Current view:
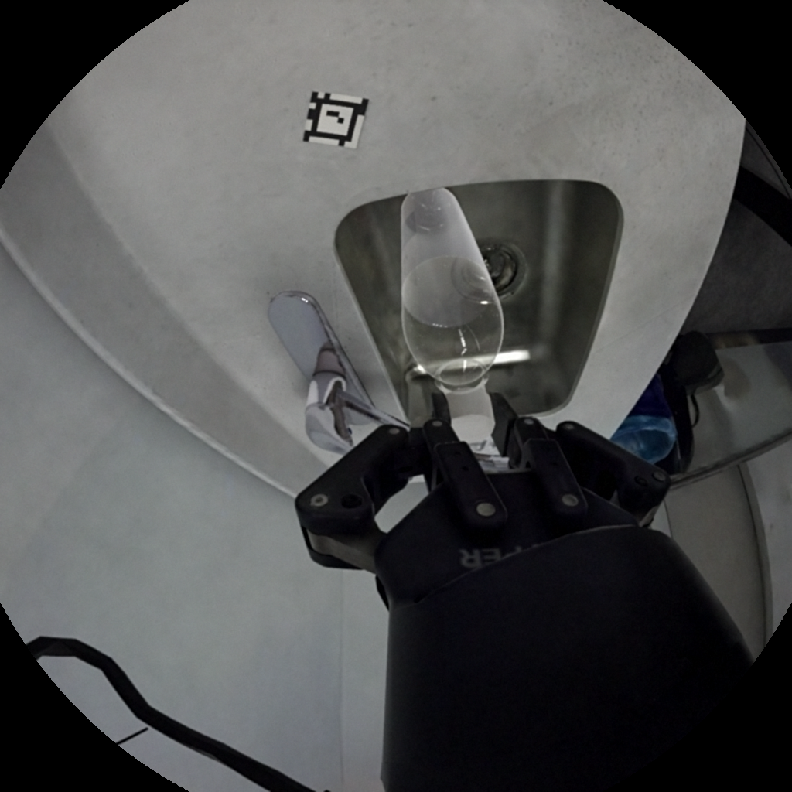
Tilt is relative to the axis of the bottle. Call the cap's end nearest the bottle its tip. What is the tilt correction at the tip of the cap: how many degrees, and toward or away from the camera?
4° toward the camera
